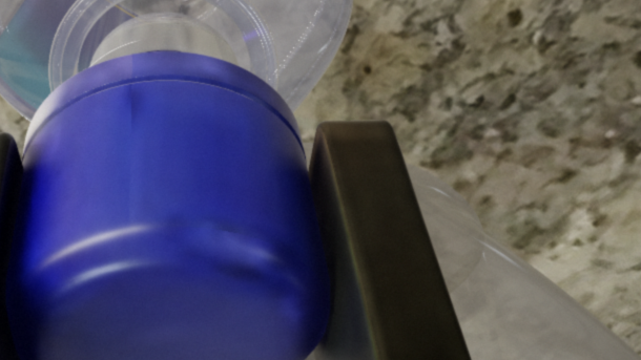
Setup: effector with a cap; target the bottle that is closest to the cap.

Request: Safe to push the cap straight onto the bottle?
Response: Not yet. Tilt the cap's back end 18° nearer to the camera, pivoting on its leading end. Then push it straight on.
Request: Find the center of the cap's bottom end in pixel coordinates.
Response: (165, 159)
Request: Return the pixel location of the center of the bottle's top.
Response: (165, 135)
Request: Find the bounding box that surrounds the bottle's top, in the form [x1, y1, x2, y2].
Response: [58, 35, 269, 224]
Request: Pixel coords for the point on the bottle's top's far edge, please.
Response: (166, 225)
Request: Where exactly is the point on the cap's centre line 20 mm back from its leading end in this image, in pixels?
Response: (168, 314)
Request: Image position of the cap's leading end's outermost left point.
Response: (26, 162)
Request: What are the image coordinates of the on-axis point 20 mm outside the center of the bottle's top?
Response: (166, 226)
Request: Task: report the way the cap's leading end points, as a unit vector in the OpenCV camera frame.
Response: [-0.07, -0.68, 0.73]
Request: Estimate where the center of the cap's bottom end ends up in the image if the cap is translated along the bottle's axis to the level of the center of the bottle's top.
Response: (164, 136)
